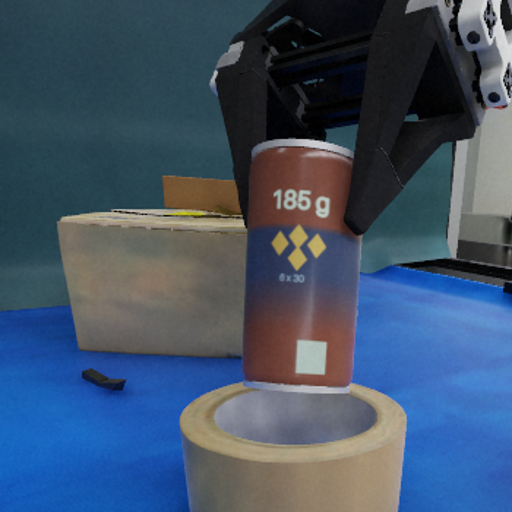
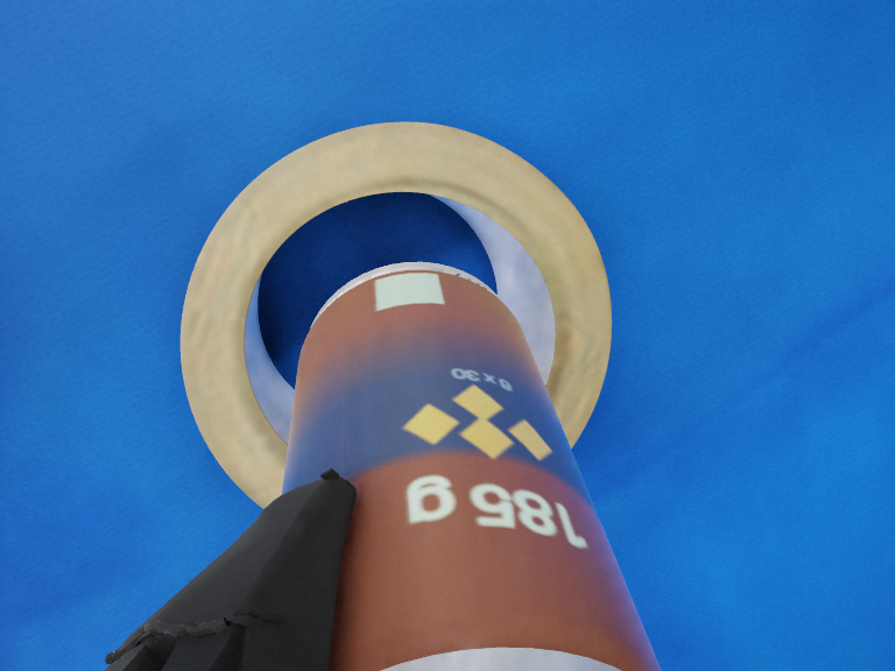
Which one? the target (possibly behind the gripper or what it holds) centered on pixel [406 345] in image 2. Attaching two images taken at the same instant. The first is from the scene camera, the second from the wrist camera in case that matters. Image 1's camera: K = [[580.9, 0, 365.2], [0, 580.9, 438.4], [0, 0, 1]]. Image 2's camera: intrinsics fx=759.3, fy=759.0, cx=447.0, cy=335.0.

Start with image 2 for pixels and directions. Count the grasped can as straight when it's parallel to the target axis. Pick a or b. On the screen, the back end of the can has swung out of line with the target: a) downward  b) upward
a
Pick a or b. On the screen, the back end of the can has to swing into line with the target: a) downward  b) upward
b
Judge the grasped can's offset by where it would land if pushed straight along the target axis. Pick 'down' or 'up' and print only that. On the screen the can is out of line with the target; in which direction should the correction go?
up
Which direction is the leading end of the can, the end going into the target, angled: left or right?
right
